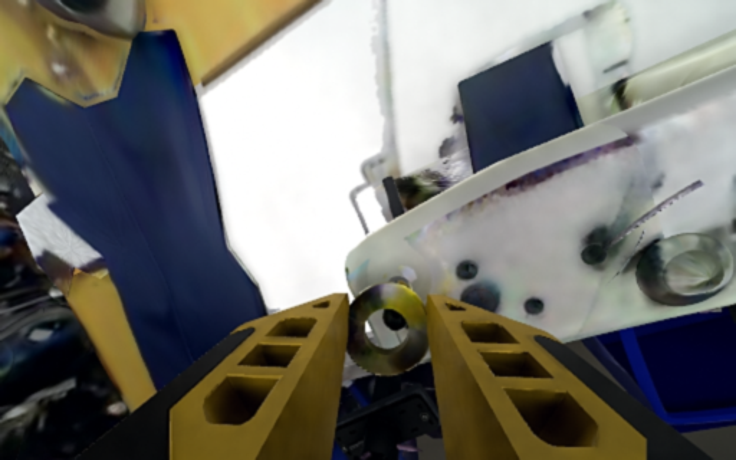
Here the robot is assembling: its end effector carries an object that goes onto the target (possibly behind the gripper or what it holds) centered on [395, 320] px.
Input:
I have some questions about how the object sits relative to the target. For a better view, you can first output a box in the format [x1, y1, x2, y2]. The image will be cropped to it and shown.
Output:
[310, 260, 460, 410]
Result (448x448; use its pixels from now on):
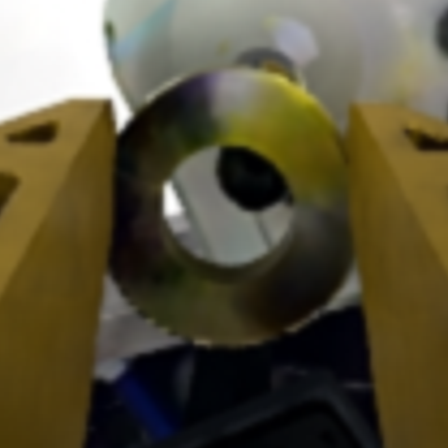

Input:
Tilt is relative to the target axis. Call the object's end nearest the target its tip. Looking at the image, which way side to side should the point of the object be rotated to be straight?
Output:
Right

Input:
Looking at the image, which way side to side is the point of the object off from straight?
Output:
Left

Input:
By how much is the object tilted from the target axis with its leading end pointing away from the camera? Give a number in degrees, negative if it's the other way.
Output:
11.8

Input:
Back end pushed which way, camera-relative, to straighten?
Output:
Away from the camera.

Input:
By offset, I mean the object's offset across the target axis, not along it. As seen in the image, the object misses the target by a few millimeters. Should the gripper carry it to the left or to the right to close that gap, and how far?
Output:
To the right, 3.6 mm

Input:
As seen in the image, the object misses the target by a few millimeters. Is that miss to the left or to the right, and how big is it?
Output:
To the left, 3.6 mm

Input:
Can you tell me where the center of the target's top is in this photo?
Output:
(254, 180)

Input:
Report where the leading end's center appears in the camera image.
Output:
(225, 196)

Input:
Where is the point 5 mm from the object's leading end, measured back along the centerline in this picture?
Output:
(224, 212)

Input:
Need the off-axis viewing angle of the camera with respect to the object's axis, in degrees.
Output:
21.6 degrees

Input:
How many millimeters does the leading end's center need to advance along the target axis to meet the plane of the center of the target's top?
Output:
4.7 mm

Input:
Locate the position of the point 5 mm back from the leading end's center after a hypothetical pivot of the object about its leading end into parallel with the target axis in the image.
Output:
(221, 218)

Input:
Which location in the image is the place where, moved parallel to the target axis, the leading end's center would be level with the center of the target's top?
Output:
(228, 178)
